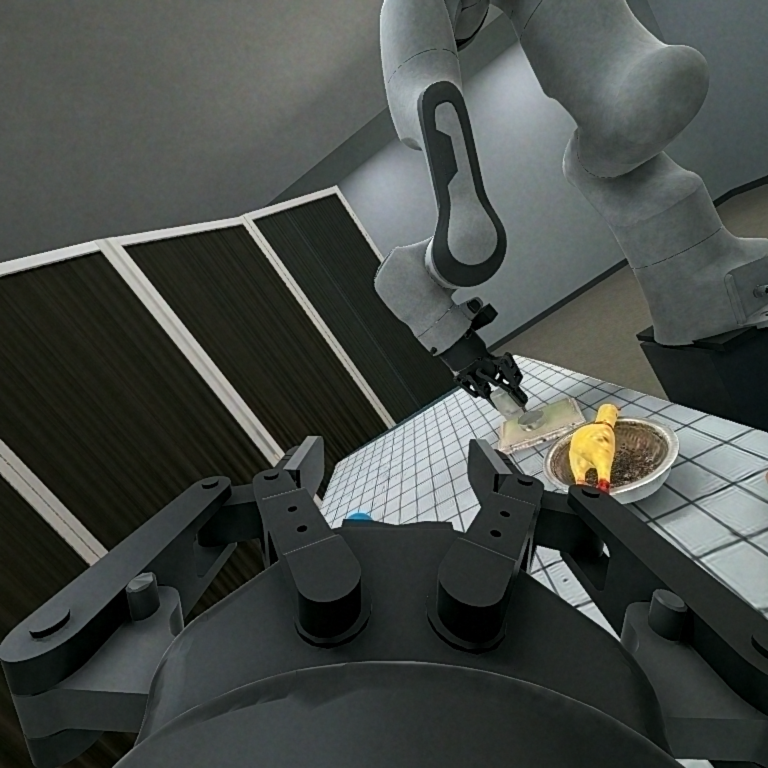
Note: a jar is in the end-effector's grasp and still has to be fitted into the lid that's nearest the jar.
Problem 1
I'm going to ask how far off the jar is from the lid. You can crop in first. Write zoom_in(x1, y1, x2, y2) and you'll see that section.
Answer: zoom_in(450, 370, 550, 470)
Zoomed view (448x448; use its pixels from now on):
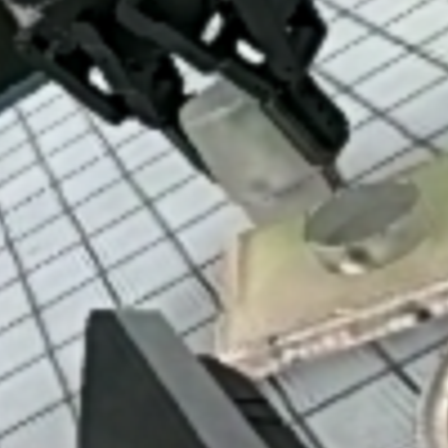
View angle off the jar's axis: 70°
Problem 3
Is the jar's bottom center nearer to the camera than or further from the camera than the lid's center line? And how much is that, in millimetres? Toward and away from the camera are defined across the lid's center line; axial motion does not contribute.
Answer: Can't tell exactly from this view: probably between 8 mm further and 23 mm further. I'd look again from closer, or from another side.
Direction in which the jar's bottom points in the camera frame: [0.54, 0.84, 0.05]
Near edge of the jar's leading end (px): (305, 213)
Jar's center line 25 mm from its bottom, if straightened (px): (265, 149)
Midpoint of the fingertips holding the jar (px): (275, 153)
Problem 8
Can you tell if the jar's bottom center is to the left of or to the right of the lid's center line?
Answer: Left
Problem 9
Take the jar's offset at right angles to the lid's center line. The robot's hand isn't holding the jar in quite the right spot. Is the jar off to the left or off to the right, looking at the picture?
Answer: It's off to the left.
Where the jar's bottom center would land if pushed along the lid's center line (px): (305, 212)
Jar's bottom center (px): (296, 198)
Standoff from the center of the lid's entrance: 7 mm
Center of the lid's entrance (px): (359, 213)
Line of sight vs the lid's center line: 63°
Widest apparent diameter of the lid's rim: 113 px
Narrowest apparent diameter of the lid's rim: 50 px
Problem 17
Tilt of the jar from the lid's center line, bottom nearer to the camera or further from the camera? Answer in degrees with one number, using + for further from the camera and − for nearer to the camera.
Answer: -6
